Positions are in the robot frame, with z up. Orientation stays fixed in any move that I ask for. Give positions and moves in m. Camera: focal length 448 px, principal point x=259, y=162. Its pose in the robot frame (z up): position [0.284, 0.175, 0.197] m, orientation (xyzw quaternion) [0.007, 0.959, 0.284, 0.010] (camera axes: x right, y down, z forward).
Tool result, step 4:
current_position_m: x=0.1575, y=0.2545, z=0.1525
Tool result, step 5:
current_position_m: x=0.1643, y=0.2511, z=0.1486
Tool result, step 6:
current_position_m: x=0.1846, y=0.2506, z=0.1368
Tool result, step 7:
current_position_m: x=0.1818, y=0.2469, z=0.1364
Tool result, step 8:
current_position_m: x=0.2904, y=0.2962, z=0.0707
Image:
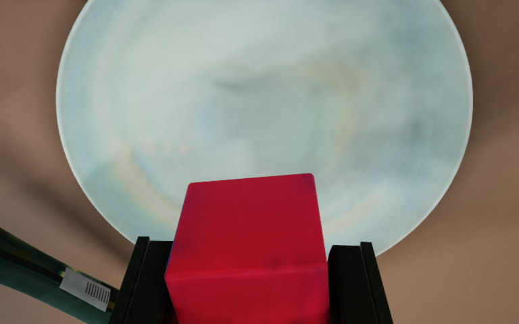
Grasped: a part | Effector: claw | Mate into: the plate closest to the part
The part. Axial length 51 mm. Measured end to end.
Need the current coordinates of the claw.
x=0.2904, y=0.2962, z=0.0707

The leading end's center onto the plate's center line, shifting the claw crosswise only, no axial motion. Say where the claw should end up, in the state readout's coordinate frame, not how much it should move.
x=0.2880, y=0.2760, z=0.0707
